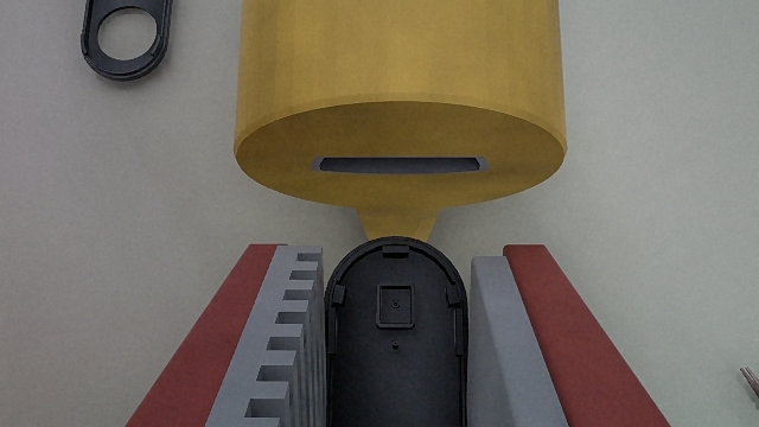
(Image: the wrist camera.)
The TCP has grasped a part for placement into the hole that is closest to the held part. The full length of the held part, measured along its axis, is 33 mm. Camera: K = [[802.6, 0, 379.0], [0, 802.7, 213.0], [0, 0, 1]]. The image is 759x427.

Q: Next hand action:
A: Move the part 4.6 mm toward the camera. Then slide it straight in.
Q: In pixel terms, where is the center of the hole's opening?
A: (399, 165)
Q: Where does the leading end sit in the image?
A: (395, 235)
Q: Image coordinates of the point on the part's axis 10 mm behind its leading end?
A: (395, 334)
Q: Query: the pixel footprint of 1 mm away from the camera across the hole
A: 3.3
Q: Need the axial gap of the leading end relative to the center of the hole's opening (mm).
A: 5.9
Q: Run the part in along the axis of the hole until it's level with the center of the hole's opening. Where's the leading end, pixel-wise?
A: (395, 180)
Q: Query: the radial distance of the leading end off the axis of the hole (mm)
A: 4.6
